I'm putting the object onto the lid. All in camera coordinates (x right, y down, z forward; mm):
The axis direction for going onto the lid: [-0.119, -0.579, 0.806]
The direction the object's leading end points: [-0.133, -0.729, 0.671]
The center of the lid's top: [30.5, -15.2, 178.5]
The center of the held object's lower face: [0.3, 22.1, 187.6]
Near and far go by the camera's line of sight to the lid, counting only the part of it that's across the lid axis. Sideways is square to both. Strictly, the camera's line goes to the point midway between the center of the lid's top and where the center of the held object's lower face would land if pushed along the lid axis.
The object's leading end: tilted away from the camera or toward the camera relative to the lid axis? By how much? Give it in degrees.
11° toward
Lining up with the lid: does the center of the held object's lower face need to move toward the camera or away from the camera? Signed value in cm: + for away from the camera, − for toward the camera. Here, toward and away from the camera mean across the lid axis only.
-2.5
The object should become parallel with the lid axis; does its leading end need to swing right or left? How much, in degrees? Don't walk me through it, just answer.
2° left
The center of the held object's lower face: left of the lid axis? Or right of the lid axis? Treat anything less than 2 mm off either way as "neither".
Left
